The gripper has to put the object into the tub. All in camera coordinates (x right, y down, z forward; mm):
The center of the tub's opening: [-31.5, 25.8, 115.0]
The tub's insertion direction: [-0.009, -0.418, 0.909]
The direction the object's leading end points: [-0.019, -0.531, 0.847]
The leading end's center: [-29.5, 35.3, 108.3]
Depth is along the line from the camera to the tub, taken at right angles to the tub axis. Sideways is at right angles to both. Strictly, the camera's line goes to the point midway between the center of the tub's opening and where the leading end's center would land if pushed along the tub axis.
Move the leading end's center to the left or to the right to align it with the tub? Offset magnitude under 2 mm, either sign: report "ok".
Left
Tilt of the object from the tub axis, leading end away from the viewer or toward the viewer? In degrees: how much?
Toward, 7°
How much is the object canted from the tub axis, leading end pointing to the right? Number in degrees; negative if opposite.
-3
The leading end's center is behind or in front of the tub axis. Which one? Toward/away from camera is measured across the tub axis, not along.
Behind
